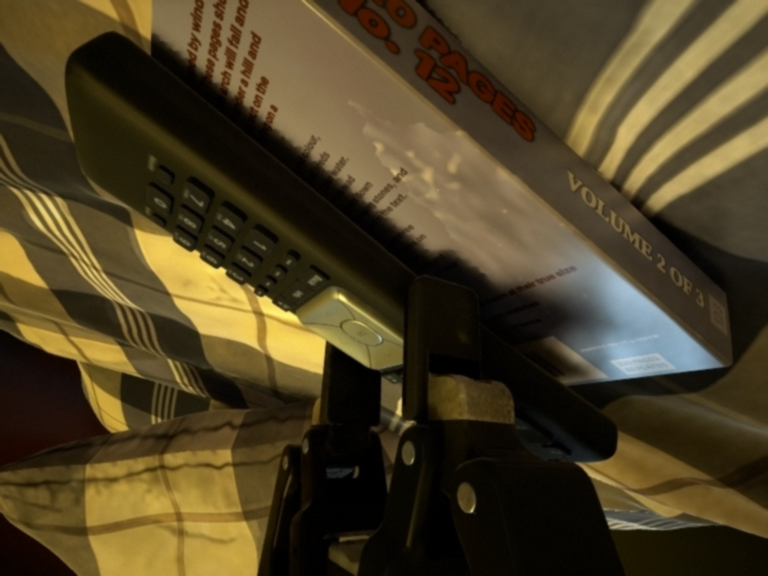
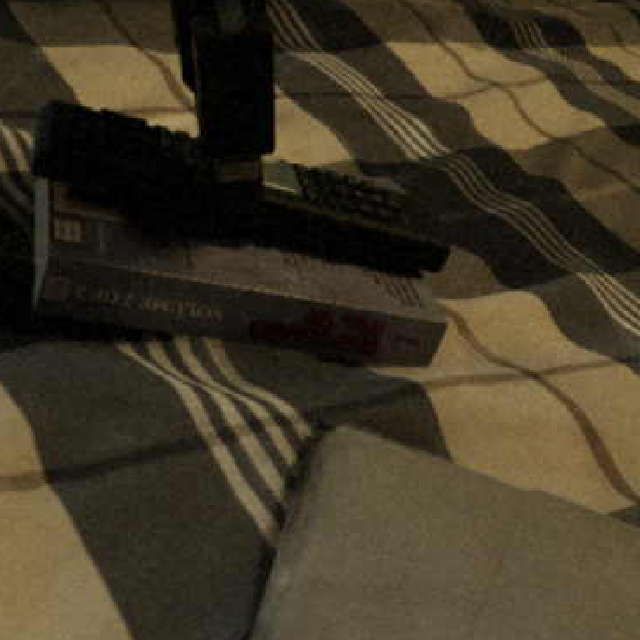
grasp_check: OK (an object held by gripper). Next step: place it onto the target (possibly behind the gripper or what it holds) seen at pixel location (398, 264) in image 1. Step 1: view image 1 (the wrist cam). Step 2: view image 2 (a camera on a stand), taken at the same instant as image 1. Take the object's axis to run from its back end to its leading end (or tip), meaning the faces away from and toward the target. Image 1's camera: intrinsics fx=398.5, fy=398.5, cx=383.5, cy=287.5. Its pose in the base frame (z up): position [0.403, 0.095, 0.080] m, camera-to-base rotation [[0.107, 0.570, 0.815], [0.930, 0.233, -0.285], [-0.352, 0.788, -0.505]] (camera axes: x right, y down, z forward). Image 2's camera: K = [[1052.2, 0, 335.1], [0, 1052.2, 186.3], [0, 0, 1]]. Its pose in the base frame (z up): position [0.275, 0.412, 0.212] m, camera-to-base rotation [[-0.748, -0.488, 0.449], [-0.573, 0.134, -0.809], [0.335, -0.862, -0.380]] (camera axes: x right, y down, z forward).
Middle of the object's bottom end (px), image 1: [384, 284]
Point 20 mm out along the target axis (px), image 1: [376, 314]
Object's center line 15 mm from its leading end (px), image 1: [367, 320]
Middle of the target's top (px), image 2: [242, 226]
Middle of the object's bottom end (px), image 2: [241, 208]
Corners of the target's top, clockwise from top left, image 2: [46, 134], [383, 205], [450, 323], [48, 255]
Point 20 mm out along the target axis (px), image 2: [256, 187]
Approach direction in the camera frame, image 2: [-0.33, 0.86, 0.38]
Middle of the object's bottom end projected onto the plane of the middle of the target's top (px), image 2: [238, 217]
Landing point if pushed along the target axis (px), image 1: [389, 273]
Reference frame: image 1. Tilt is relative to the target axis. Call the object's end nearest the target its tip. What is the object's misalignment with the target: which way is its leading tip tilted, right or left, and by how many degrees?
Right, 2 degrees
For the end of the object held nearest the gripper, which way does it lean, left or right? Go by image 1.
left
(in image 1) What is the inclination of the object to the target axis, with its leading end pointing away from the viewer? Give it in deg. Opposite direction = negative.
+1
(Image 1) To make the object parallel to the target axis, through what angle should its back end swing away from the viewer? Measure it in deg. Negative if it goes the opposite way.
+1
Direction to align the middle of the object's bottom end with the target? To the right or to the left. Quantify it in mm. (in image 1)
1.5 mm right
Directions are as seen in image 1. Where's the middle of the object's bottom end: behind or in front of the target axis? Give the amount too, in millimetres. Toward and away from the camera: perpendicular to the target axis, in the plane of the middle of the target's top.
7.3 mm behind
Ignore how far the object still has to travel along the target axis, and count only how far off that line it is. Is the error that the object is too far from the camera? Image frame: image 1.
Yes
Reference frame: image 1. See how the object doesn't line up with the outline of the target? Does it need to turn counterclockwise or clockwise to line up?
counterclockwise
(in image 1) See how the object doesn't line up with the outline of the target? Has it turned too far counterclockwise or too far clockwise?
clockwise
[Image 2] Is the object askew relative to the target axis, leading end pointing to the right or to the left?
Left
